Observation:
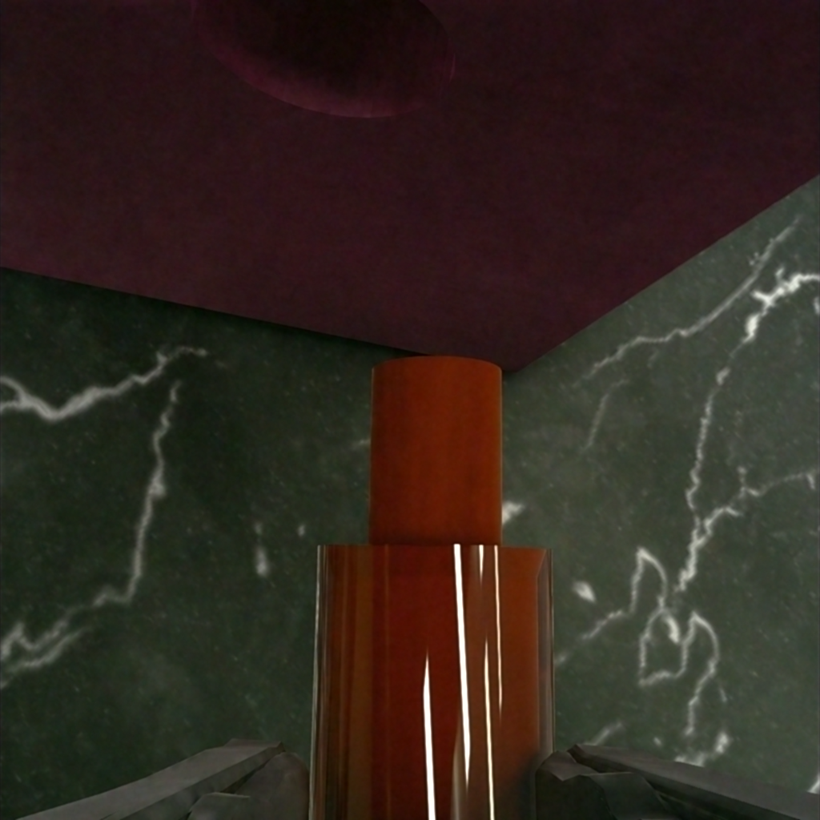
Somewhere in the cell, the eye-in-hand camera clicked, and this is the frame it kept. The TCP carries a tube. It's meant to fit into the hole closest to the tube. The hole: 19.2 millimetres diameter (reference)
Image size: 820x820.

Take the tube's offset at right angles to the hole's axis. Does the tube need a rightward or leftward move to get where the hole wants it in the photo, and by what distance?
Leftward, 12.0 mm
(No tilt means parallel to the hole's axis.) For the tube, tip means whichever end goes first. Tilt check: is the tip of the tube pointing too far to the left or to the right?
left
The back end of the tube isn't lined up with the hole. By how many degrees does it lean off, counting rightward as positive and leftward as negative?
+8.4°
